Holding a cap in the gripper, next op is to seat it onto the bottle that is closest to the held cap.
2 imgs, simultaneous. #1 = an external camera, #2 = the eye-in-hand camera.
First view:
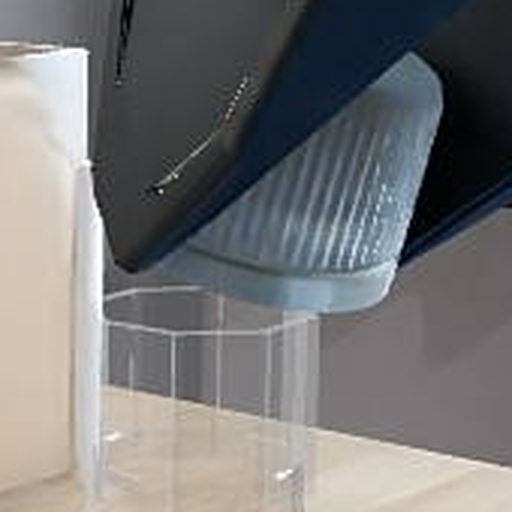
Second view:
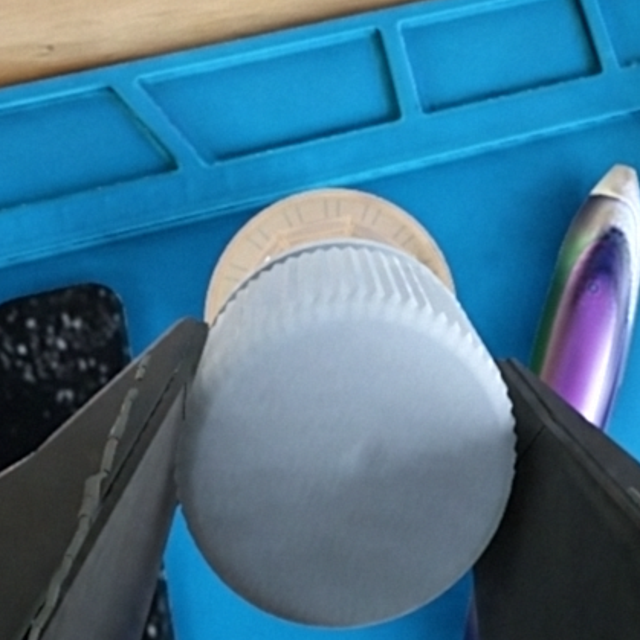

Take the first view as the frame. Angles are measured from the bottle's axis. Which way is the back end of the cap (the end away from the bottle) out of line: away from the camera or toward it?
Toward it
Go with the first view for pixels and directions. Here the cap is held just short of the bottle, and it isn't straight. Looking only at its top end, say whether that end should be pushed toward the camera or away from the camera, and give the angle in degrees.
Away from the camera, 10.1°
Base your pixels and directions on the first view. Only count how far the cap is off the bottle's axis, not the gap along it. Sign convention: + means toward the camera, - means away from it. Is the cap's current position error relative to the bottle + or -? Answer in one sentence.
The error is +.
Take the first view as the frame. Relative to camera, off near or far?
Near
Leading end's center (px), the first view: (244, 248)
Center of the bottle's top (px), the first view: (197, 309)
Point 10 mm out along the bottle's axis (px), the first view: (199, 221)
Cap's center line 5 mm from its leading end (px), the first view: (256, 206)
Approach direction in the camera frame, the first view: [0.01, 0.98, 0.18]
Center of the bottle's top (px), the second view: (332, 316)
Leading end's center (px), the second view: (339, 370)
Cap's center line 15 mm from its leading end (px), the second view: (346, 427)
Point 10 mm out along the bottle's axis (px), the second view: (332, 318)
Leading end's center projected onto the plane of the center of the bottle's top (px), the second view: (339, 365)
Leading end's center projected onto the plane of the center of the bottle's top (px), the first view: (243, 317)
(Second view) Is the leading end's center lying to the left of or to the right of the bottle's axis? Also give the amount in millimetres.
Right, 1.0 mm
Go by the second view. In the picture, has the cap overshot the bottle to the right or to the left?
It has overshot to the right.
